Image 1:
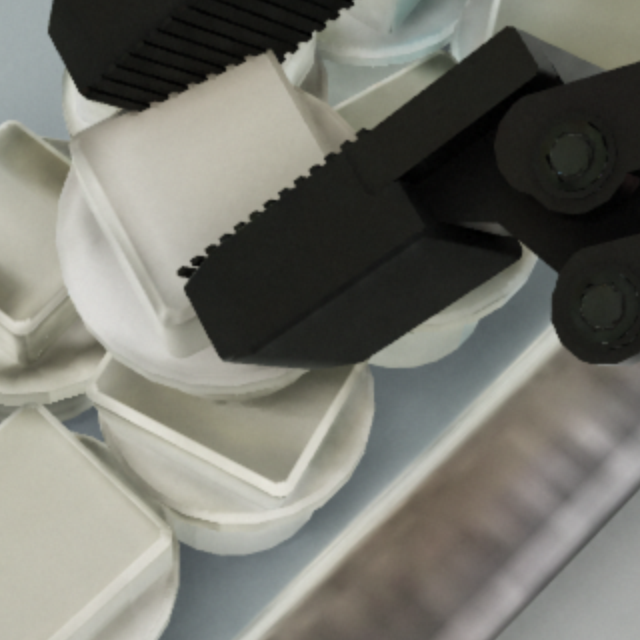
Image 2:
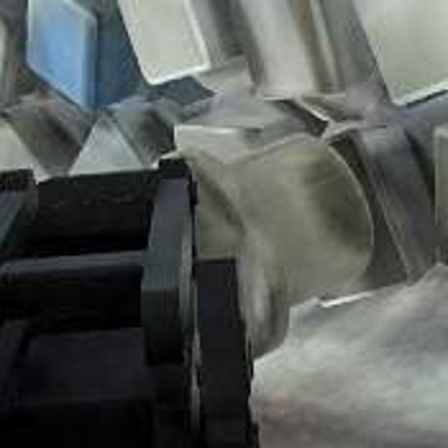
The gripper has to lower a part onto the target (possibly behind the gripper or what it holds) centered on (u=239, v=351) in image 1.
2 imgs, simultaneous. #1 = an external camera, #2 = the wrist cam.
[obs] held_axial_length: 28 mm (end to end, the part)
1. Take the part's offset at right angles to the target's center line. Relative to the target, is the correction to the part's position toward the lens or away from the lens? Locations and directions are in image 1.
Toward the lens
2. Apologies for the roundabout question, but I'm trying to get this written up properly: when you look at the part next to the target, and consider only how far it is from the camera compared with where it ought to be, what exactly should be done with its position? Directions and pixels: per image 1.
Move it closer to the camera
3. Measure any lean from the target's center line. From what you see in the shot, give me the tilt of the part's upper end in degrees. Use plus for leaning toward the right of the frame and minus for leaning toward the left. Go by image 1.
-3°
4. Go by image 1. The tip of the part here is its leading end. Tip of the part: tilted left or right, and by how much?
Right by 3°
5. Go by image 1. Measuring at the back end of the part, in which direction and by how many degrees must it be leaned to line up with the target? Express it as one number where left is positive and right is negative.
-3°
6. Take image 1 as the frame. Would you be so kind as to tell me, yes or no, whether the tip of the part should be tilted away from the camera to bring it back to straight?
No
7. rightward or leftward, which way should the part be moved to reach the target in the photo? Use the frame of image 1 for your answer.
rightward
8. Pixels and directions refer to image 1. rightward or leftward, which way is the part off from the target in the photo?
leftward
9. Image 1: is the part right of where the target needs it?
no
